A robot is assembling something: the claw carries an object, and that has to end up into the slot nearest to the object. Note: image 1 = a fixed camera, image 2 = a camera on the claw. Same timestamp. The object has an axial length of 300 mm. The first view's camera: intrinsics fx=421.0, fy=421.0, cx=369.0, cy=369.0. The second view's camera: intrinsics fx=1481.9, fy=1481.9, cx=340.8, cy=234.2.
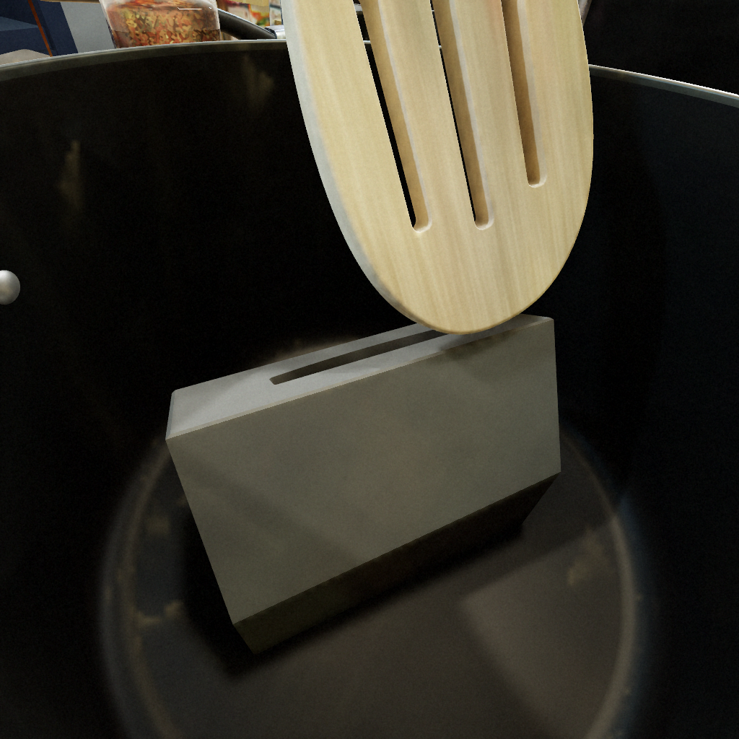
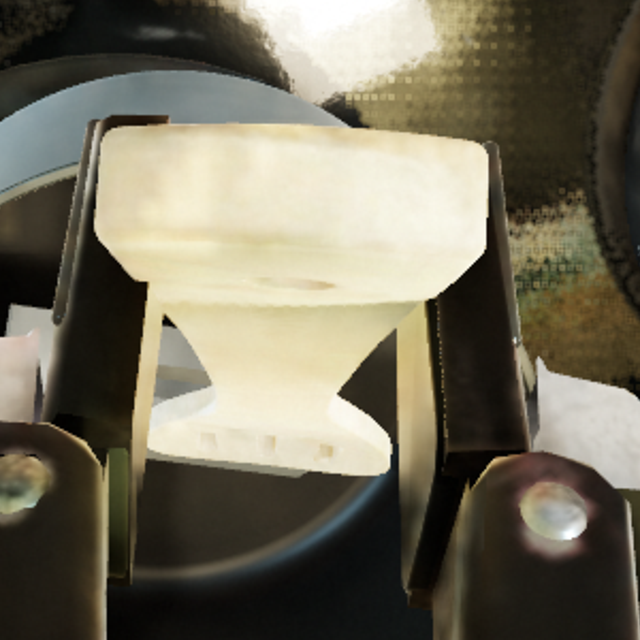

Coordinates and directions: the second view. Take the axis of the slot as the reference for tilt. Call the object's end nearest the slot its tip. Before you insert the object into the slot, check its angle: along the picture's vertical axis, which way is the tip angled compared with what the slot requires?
Up
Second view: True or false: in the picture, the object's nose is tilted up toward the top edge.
True
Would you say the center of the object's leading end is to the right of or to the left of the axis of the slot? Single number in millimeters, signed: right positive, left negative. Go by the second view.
20.0
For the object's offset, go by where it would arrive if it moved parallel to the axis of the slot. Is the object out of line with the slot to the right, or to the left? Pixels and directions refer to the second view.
right
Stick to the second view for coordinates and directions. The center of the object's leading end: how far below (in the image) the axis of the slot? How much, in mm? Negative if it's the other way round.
18.2
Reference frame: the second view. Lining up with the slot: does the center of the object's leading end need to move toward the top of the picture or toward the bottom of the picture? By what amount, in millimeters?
18.2 mm up
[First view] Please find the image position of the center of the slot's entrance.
(380, 348)
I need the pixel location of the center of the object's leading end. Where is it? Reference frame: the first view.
(495, 321)
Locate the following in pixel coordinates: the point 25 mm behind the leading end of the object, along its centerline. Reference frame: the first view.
(475, 206)
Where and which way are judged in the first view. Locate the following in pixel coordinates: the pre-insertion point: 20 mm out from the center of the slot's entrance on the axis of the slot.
(366, 264)
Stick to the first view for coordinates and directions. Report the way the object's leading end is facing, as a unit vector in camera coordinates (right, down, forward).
[0.28, 0.87, 0.40]
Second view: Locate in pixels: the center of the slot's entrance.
(188, 384)
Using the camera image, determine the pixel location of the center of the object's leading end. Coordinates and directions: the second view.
(264, 454)
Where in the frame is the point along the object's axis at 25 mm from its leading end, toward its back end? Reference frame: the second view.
(265, 447)
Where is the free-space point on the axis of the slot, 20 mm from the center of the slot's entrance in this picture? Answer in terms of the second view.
(197, 372)
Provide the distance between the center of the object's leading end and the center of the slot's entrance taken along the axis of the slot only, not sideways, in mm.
3.2
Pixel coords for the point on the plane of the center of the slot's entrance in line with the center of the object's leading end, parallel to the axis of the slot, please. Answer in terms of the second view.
(262, 456)
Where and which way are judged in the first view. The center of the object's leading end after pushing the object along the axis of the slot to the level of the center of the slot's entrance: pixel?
(497, 335)
